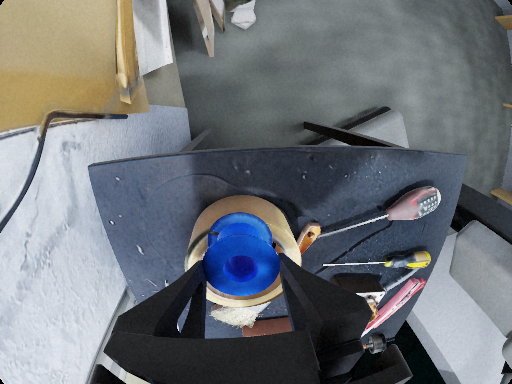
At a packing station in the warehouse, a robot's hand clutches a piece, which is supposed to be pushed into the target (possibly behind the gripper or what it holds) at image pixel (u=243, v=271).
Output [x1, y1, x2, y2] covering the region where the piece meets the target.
[30, 84, 330, 384]
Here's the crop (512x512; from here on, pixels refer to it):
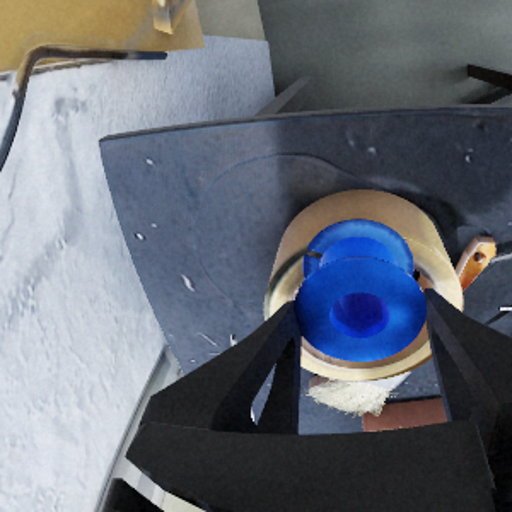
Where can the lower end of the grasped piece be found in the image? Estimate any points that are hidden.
(358, 268)
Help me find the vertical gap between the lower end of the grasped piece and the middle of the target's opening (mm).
3.6
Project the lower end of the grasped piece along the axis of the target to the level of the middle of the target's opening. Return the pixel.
(358, 264)
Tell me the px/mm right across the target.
1.9
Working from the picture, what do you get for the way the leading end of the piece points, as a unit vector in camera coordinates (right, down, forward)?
[-0.08, -0.33, 0.94]
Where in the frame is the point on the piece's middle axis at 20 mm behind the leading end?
(358, 294)
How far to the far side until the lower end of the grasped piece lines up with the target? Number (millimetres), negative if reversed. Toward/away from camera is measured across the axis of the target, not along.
+35.7
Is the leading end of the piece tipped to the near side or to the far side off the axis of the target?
Far side
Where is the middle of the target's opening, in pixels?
(363, 320)
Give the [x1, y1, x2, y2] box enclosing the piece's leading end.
[303, 218, 413, 311]
